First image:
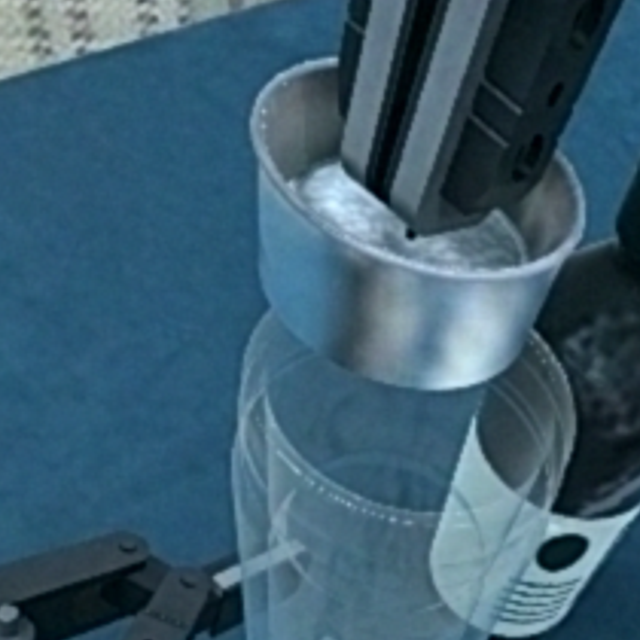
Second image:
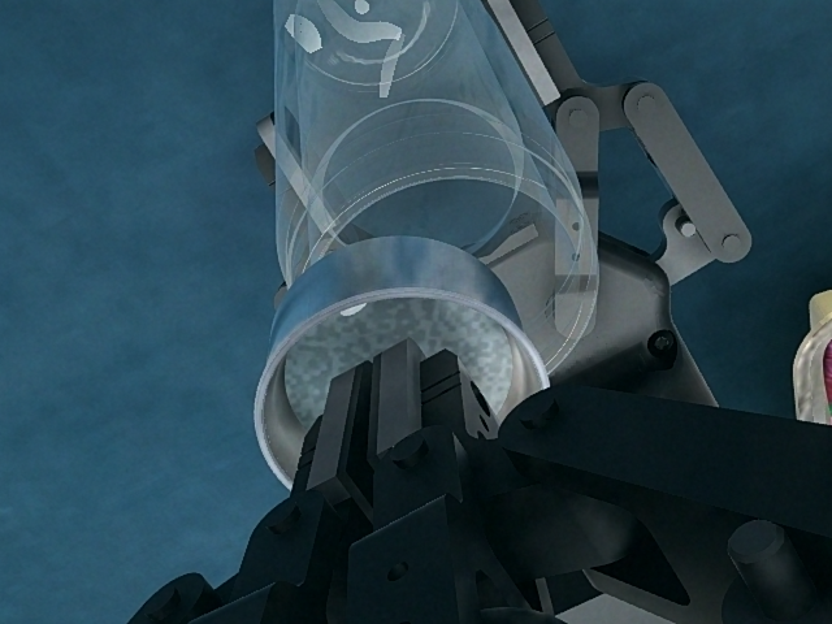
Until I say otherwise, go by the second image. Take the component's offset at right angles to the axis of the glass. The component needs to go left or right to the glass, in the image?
Right
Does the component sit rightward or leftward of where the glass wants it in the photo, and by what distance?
Leftward, 11.8 mm
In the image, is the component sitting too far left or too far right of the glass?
Left
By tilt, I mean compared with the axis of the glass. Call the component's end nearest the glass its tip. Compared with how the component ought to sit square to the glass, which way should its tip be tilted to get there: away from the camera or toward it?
Toward it
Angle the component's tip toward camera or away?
toward
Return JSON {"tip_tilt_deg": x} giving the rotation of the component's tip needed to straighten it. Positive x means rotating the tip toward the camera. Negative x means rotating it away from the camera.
{"tip_tilt_deg": 4}
